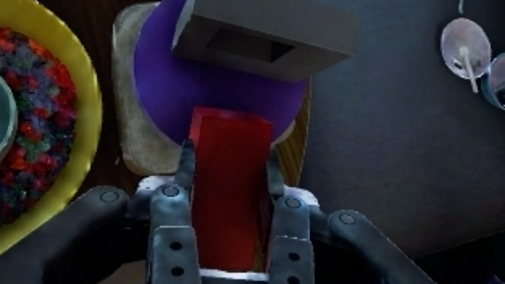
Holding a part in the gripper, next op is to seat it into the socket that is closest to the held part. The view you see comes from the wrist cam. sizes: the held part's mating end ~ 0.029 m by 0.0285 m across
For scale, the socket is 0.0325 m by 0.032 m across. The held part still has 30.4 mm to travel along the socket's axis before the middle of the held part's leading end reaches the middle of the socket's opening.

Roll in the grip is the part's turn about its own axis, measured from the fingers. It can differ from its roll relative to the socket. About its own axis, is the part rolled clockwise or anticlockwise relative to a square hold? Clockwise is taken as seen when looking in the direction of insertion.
clockwise

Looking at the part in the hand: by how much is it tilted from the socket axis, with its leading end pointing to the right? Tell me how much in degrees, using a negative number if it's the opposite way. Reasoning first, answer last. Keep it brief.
Leading end at (232, 114)
50 mm back along its center line: (213, 232)
If it were straight, that would be at (209, 239)
The difference has a component of 2.6 px to the right
At about 2.47 px/mm, that's 2.6 / 2.47 = 1.1 mm
Its rear end leans asin(1.1 / 50) = 1° that way, so its leading end points to the left
Final answer: -1

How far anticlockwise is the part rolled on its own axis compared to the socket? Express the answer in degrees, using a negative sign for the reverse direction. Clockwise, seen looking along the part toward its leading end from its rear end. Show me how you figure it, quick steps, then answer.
Across its leading end, its midline runs from (197, 110) to (265, 118)
Matched to the socket, that would run from (197, 110) to (265, 118)
So it's rolled about 0°
Final answer: 0

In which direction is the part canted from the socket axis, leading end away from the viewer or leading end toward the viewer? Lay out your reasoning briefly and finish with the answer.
If it were straight, the part would be seen about 81° from end-on
It's seen about 97° from end-on
Its rear end leans 97 - 81 = 16° away from the viewer, so its leading end points toward the viewer
Final answer: toward
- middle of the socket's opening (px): (248, 46)
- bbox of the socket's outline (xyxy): [204, 27, 296, 63]
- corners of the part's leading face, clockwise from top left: (193, 105), (256, 113), (274, 124), (202, 115)
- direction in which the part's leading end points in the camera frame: [0.15, -0.99, -0.02]
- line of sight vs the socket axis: 73°
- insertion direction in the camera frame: [0.15, -0.95, 0.26]
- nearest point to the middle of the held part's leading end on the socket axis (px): (236, 115)
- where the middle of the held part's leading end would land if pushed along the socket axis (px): (244, 46)
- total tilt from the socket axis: 16°
